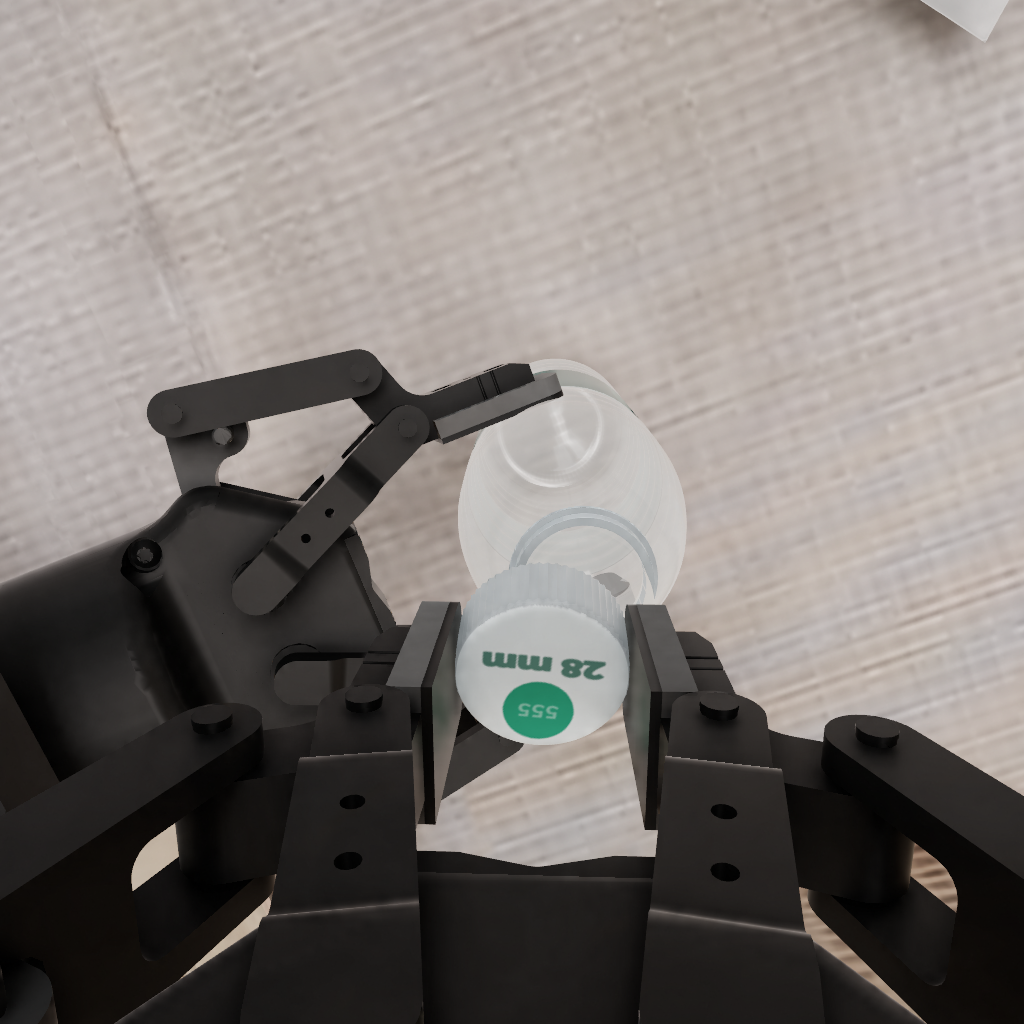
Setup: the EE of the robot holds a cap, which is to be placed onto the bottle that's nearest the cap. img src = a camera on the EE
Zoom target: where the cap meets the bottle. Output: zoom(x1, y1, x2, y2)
zoom(380, 470, 720, 810)
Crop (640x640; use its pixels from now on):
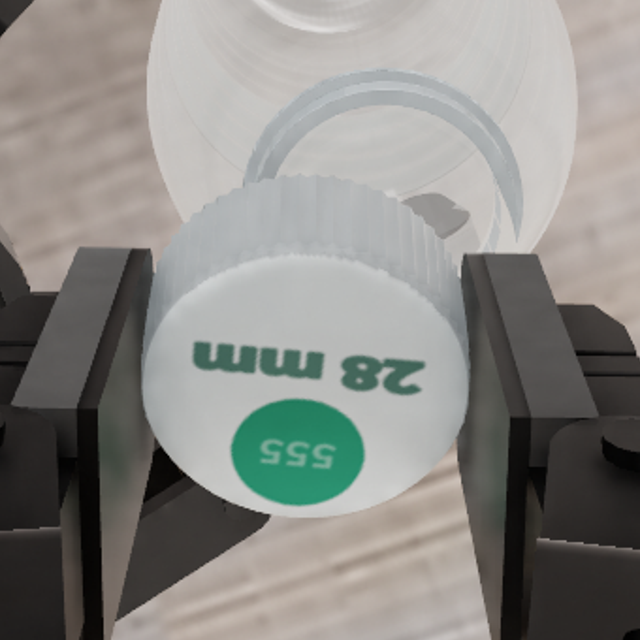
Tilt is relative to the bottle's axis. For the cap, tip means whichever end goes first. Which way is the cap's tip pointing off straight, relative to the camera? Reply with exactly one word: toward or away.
toward
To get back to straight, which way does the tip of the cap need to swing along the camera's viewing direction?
Away from the camera
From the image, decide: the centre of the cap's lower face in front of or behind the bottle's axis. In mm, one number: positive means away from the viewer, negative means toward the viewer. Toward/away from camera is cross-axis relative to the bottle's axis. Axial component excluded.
+0.5
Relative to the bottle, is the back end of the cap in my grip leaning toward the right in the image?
No
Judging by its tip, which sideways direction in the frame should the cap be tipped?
Left
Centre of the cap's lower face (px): [306, 310]
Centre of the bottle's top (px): [391, 256]
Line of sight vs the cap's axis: 34°
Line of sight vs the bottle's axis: 20°
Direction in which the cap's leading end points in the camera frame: [0.04, -0.43, 0.90]
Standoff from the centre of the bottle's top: 10.9 mm
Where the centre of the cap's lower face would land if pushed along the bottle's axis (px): [304, 271]
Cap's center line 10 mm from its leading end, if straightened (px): [307, 351]
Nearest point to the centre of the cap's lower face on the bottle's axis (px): [399, 295]
